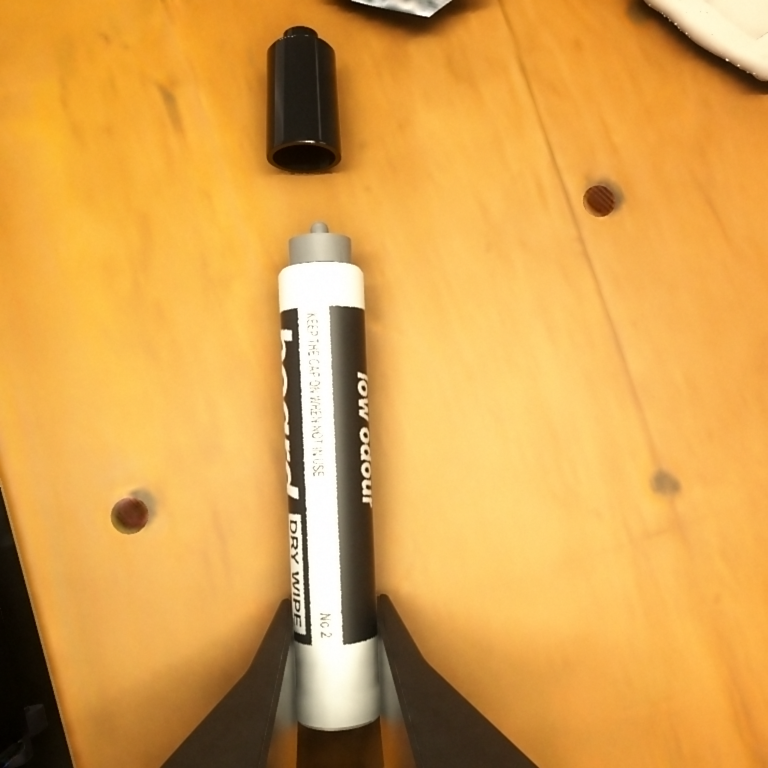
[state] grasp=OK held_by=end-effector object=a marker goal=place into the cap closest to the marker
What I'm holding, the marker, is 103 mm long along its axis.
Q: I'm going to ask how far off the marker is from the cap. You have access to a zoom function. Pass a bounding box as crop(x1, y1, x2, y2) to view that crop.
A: crop(150, 0, 540, 390)
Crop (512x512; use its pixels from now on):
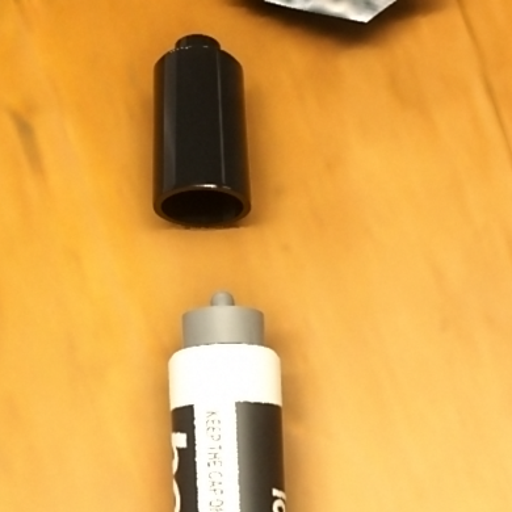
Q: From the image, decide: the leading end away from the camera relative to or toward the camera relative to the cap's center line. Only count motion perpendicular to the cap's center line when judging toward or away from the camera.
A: Toward
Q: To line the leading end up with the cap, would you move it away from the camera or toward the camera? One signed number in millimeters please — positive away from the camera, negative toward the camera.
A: 7.4
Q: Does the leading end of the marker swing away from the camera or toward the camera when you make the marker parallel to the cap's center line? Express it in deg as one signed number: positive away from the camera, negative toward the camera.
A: 3
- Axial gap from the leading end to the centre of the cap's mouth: 17.3 mm
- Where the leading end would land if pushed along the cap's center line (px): [218, 188]
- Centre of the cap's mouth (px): [202, 207]
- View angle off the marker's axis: 74°
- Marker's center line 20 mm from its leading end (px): [226, 412]
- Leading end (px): [221, 290]
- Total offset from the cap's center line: 7.9 mm
